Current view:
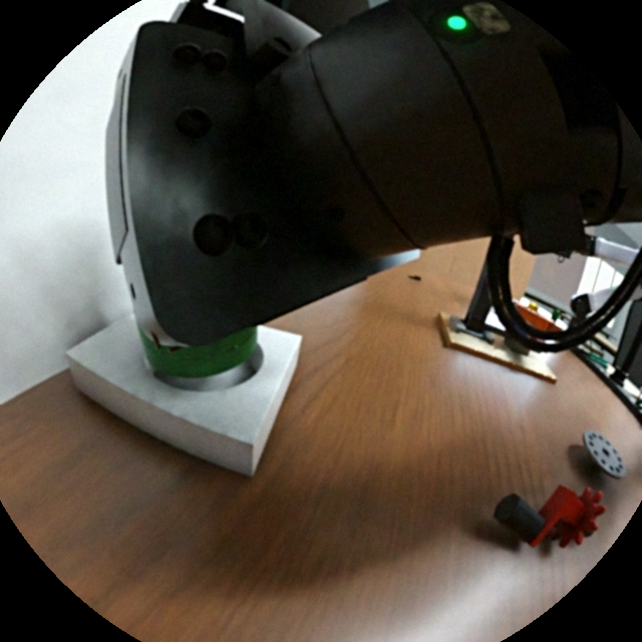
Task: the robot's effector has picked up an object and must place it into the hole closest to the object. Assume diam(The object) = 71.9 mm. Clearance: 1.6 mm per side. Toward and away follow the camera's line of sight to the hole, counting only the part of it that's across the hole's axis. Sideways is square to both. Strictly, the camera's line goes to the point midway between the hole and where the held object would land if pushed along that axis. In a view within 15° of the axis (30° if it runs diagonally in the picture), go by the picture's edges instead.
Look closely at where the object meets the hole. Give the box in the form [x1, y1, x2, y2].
[90, 240, 300, 450]
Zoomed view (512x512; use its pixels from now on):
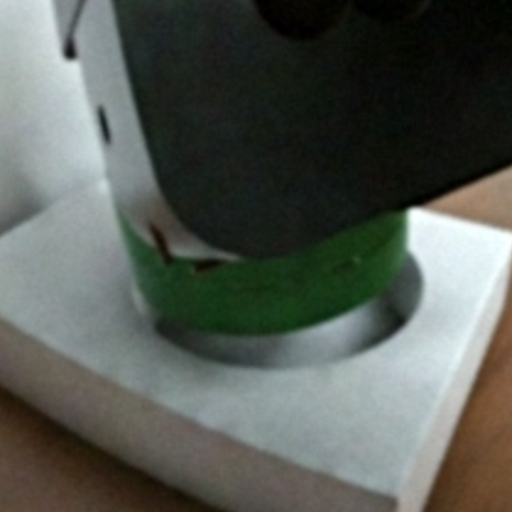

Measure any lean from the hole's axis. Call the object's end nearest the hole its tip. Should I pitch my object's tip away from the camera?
No.

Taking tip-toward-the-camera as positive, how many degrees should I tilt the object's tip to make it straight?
5 degrees

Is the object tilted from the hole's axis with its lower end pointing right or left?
right

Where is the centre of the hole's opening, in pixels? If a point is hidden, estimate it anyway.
[278, 270]

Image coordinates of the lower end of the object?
[267, 236]

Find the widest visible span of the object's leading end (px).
280

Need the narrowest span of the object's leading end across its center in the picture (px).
169

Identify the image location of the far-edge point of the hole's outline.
[276, 203]

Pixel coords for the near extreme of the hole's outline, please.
[284, 369]

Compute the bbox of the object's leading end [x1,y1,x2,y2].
[130, 166, 408, 336]

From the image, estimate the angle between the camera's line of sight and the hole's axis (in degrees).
58

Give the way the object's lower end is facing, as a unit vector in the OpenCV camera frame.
[-0.16, 0.85, 0.50]

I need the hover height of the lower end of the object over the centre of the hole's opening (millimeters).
8.2

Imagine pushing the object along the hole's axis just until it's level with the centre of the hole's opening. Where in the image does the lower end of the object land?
[268, 264]

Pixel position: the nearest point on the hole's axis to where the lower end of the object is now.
[277, 242]
